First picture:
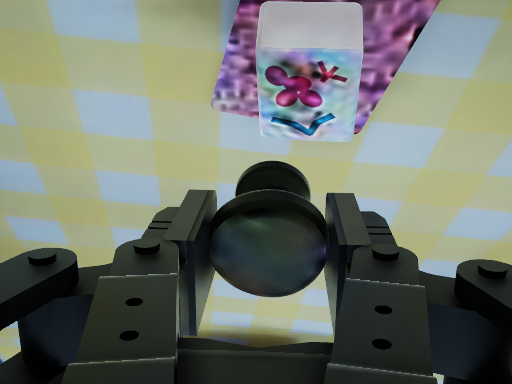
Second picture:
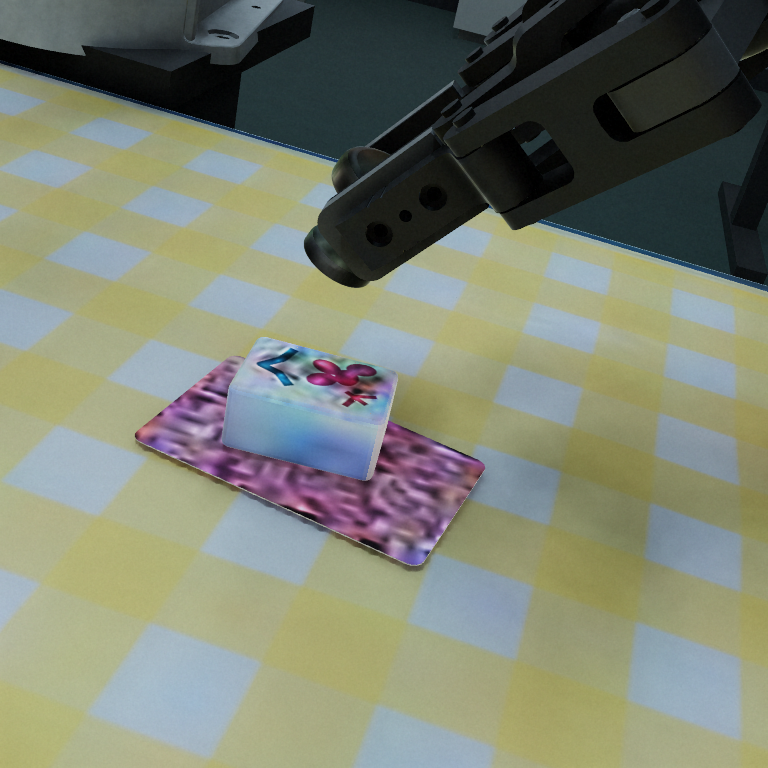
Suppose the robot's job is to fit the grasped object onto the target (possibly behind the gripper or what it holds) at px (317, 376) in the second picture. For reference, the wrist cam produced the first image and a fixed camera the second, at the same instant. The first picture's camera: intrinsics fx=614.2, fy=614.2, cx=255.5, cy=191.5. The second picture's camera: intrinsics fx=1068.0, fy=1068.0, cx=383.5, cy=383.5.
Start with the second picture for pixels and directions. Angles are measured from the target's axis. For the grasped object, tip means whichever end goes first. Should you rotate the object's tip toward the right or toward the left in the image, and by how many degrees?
Toward the right, 23°
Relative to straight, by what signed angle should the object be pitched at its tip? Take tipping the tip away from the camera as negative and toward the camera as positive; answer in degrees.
+5°
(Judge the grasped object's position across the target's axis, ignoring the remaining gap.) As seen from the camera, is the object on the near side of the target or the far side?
far
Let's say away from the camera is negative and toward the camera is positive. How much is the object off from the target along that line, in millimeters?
-8 mm
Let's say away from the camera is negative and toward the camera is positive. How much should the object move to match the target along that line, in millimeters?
+8 mm
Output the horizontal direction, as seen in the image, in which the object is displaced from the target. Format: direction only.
left
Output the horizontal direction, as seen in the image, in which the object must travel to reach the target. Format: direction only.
right
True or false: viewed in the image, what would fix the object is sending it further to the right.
True
